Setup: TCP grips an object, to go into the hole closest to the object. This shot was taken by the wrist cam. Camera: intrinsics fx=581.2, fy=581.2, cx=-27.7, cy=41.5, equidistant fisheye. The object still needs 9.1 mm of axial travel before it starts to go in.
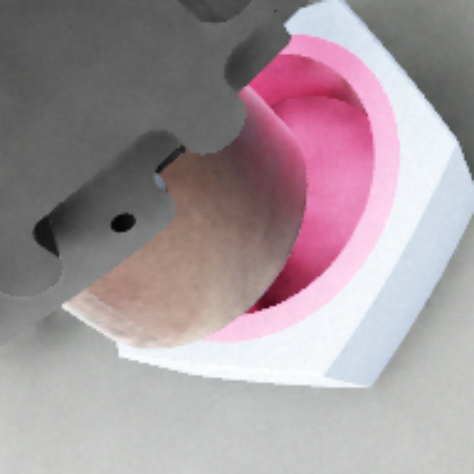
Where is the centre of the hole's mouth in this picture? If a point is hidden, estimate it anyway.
(242, 176)
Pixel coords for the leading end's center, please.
(185, 221)
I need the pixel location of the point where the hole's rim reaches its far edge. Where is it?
(160, 127)
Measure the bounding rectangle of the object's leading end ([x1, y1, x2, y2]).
[83, 108, 309, 351]
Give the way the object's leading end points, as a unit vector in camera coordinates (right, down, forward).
[0.74, 0.62, 0.28]
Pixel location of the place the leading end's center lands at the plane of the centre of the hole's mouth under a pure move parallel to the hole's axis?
(201, 230)
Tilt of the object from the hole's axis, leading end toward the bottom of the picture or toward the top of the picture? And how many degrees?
6° down
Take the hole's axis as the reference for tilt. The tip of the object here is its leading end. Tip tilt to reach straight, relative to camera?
8° away from the camera.
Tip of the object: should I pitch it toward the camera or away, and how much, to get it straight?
Away, 8°
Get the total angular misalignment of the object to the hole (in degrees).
10
